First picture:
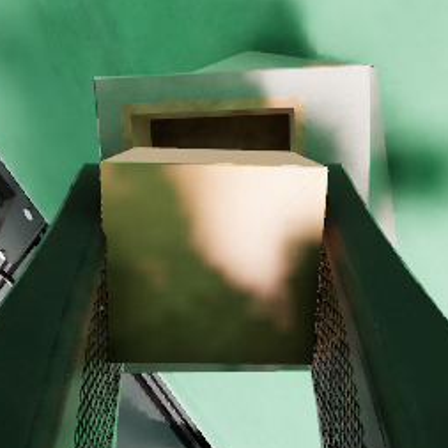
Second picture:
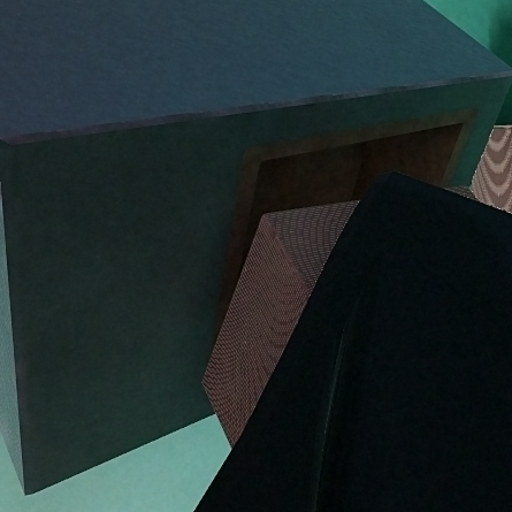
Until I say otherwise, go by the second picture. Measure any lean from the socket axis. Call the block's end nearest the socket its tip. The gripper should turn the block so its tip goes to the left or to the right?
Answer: So the tip goes to the left.

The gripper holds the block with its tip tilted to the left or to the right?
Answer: The tip is tilted to the right.

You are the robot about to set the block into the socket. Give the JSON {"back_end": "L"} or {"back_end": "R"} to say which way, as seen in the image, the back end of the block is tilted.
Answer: {"back_end": "L"}

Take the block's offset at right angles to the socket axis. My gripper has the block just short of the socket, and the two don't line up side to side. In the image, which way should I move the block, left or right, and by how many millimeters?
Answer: Right, 4.9 mm

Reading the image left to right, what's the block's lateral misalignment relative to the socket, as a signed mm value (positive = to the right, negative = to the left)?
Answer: -4.9 mm

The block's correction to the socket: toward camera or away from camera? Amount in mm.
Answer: Away from camera, 4.0 mm.

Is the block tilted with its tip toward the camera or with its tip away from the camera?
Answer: It's tilted 1.9° with its tip toward the camera.

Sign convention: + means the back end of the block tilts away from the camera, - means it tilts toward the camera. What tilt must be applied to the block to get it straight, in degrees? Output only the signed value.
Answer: -1.9

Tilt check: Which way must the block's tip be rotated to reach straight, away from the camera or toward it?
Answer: The tip must be rotated 1.9° away from the camera.

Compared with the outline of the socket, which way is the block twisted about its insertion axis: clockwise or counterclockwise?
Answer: It's twisted clockwise.

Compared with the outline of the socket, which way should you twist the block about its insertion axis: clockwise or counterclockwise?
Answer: Twist it counterclockwise.
